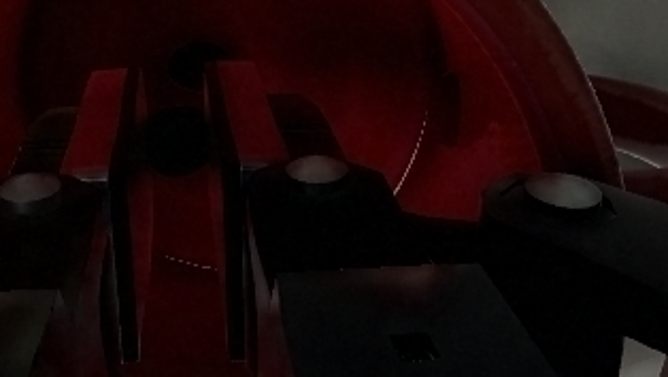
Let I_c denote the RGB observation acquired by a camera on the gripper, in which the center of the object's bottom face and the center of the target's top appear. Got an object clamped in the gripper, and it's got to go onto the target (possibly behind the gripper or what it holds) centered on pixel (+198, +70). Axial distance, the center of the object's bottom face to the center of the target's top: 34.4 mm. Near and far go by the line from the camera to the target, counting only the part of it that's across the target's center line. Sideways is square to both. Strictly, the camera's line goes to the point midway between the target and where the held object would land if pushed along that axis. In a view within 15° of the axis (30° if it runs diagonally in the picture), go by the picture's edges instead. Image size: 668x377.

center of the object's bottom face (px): (179, 136)
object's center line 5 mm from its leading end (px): (177, 143)
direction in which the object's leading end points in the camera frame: [0.05, -0.18, 0.98]
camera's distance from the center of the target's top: 15.1 cm
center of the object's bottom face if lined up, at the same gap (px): (162, 135)
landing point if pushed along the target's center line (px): (211, 71)
